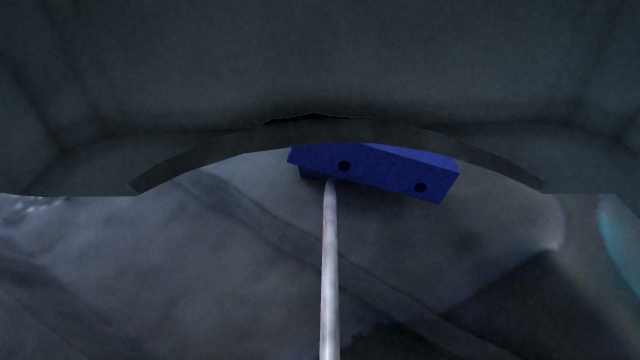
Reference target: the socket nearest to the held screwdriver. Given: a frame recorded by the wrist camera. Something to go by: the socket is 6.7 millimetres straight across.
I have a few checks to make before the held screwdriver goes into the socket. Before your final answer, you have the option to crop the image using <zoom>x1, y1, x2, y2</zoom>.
<zoom>280, 110, 380, 210</zoom>
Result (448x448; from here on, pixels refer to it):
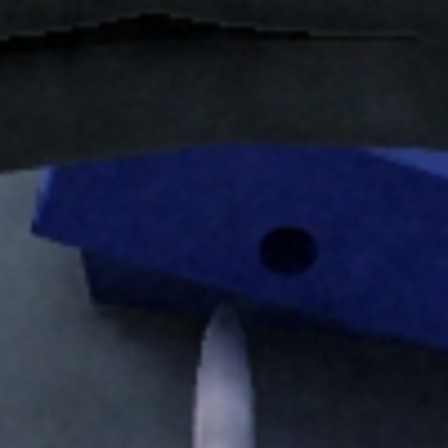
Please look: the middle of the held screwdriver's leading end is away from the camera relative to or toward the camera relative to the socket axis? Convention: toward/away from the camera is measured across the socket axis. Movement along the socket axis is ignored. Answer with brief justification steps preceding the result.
Leading end at (224, 308), socket at (288, 251)
Gap along the axis ≈ 7.5 mm
Pushed straight in, it lands at (224, 269)
Its miss has a component of 16.9 px away from the camera
Scale that way ≈ 7.31 px/mm
Offset = 16.9 / 7.31 = 2.3 mm
=> away
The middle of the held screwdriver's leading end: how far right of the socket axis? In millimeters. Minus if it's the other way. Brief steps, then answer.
Leading end at (224, 308), socket at (288, 251)
Gap along the axis ≈ 7.5 mm
Pushed straight in, it lands at (224, 269)
Its miss has a component of 64.1 px left
Scale that way ≈ 8.83 px/mm
Offset = 64.1 / 8.83 = 7.3 mm
=> -7.3
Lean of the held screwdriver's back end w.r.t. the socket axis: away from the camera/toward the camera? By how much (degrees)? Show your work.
Leading end at (224, 308)
20 mm back along its center line: (225, 414)
If it were straight, that would be at (223, 424)
The difference has a component of 9.7 px toward the camera
At about 7.71 px/mm, that's 9.7 / 7.71 = 1.3 mm
Its back end leans asin(1.3 / 20) = 4° that way, so its leading end points away from the camera
=> toward, 4 degrees
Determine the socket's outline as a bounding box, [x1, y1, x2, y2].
[258, 226, 317, 275]
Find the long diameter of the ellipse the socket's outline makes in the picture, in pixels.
60 px
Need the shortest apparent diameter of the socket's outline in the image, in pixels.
49 px
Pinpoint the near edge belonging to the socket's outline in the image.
(287, 226)
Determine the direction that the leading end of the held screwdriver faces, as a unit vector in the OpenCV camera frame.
[0.02, -0.54, 0.84]
